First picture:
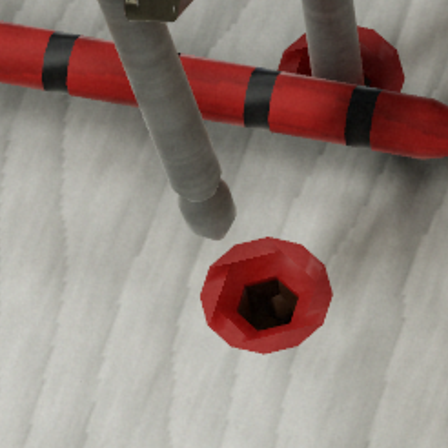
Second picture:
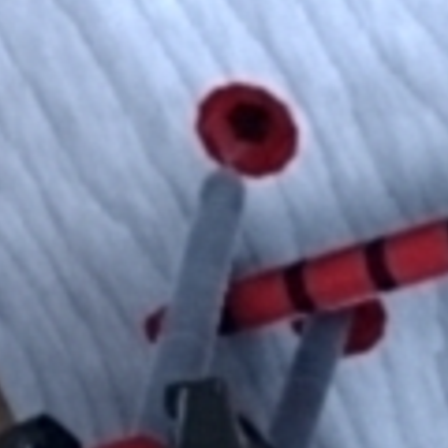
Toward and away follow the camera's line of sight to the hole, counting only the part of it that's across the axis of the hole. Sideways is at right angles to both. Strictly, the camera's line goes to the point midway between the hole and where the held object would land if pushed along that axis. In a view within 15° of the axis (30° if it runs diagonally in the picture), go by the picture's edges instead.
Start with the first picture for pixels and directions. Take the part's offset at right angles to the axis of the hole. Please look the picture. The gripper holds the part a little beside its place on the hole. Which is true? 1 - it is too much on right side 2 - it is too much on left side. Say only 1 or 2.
2
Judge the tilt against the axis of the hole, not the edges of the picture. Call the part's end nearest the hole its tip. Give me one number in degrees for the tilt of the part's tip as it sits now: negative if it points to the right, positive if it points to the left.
-6°
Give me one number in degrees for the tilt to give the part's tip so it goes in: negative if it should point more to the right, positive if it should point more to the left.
+6°
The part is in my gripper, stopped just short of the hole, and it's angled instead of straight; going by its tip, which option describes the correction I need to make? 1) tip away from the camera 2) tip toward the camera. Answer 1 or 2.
1
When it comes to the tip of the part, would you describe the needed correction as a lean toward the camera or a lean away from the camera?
Away
